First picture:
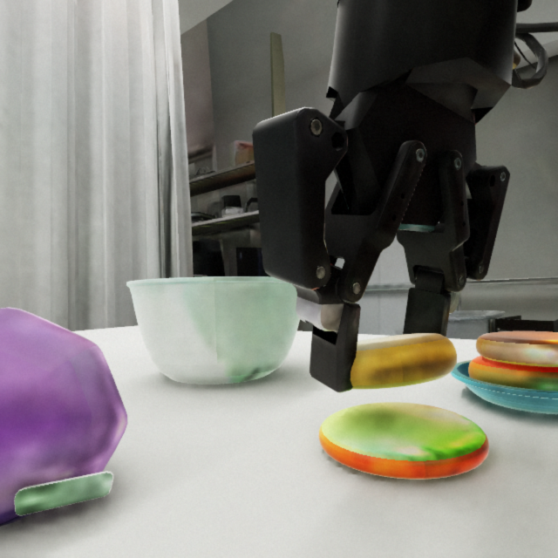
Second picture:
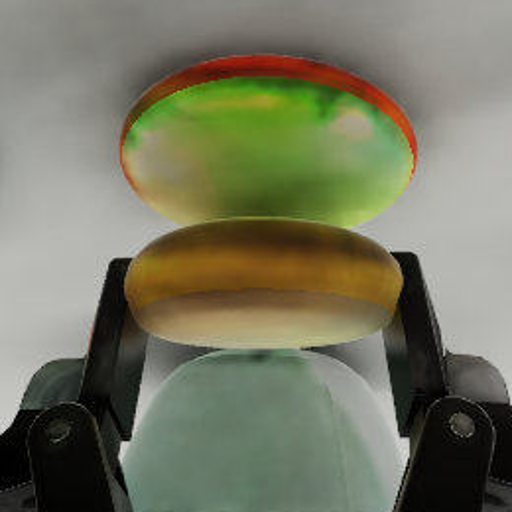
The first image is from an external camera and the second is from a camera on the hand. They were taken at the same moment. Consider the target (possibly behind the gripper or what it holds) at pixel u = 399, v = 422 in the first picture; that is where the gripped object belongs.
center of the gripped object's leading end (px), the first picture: (387, 380)
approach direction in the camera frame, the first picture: [0.03, 1.00, -0.04]
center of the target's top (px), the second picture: (264, 181)
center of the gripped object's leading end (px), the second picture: (266, 254)
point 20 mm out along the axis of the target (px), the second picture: (261, 250)
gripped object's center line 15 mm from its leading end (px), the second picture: (265, 314)
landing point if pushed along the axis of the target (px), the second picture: (268, 193)
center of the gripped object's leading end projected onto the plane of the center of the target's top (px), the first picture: (389, 420)
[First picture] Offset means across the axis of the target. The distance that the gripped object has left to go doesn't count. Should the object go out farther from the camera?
No
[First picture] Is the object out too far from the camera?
Yes
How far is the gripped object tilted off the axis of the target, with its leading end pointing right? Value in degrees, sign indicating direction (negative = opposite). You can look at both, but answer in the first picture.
7
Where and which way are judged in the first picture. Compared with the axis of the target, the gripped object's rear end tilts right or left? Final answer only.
left
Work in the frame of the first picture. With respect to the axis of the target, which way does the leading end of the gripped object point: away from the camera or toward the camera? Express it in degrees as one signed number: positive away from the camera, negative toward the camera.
-5
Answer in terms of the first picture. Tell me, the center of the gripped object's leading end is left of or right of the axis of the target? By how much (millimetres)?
left, 4.5 mm
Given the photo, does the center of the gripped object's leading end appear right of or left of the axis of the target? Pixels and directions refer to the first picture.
left
